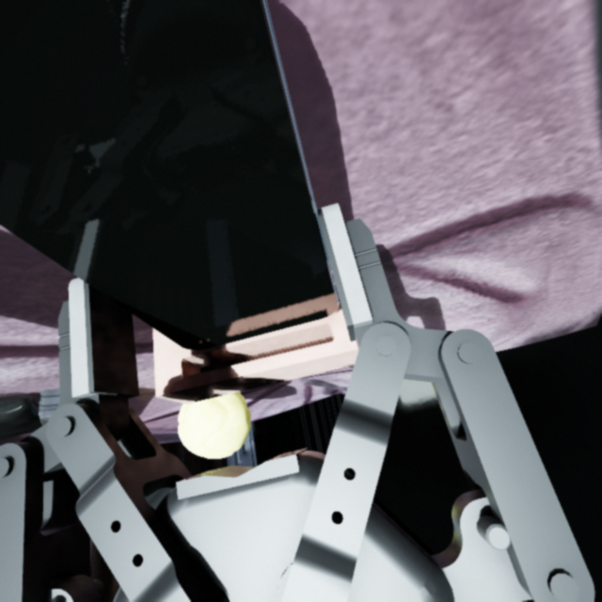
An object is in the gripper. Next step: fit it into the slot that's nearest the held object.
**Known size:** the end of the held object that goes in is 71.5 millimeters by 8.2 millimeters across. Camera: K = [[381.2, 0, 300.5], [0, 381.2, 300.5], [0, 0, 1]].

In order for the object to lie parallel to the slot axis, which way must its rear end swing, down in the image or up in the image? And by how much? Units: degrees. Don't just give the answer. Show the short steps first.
Leading end at (262, 326)
50 mm back along its center line: (221, 272)
If it were straight, that would be at (223, 282)
The difference has a component of 10.4 px up in the image
At about 2.74 px/mm, that's 10.4 / 2.74 = 3.8 mm
Its rear end leans asin(3.8 / 50) = 4° that way, so its leading end points down in the image
Final answer: 4° down
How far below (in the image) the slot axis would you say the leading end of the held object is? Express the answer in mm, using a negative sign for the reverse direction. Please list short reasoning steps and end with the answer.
Leading end at (262, 326), slot at (255, 350)
Gap along the axis ≈ 5.1 mm
Pushed straight in, it lands at (265, 330)
Its miss has a component of 19.6 px up in the image
Scale that way ≈ 2.1 px/mm
Offset = 19.6 / 2.1 = 9.3 mm
Final answer: -9.3
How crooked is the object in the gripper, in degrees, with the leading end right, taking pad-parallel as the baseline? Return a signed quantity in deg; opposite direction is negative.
0
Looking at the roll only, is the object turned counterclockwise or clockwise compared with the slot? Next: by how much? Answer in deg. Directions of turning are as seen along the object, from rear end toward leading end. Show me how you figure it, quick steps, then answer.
Across its leading end, its midline runs from (198, 343) to (328, 309)
Matched to the slot, that would run from (198, 342) to (328, 310)
So it's rolled about 1° counterclockwise
Final answer: 1° counterclockwise
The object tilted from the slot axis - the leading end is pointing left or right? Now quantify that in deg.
1° right
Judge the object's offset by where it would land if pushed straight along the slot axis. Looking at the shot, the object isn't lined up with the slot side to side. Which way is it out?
Right
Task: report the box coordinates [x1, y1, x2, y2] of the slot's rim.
[181, 322, 334, 377]
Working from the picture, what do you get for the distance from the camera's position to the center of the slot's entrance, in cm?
17.7 cm
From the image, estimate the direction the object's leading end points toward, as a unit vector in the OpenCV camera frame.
[0.19, 0.42, 0.89]
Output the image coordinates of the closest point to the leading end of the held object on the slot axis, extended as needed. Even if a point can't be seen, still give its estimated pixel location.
(252, 347)
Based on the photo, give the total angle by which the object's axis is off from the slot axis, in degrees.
4
